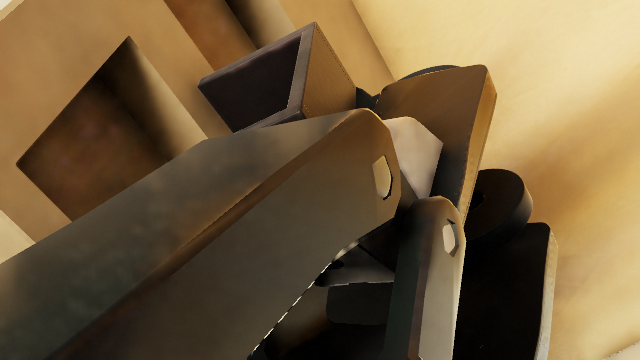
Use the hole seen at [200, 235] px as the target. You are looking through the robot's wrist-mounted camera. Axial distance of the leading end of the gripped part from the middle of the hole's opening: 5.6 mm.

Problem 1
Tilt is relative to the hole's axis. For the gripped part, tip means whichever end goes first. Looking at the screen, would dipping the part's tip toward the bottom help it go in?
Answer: No

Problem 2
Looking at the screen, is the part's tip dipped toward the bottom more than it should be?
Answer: Yes

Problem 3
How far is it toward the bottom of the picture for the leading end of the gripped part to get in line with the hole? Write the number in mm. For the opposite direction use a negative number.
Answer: -4.6

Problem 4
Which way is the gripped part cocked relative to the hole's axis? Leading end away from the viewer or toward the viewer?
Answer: toward

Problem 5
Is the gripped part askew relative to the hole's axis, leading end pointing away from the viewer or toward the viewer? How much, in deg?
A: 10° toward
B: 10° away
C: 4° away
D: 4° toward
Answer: A

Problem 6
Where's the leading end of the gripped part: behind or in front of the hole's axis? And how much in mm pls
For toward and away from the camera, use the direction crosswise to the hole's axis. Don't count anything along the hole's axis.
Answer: 19.6 mm behind

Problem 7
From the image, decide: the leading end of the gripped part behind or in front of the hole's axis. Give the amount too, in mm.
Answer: 19.6 mm behind

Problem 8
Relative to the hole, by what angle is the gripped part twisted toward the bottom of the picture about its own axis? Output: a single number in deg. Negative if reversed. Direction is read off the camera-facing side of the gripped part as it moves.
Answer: 0
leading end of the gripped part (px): [278, 243]
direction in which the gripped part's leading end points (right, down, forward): [-0.86, 0.36, 0.35]
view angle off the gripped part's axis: 64°
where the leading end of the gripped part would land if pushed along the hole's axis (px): [259, 246]
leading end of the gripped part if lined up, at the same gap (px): [220, 232]
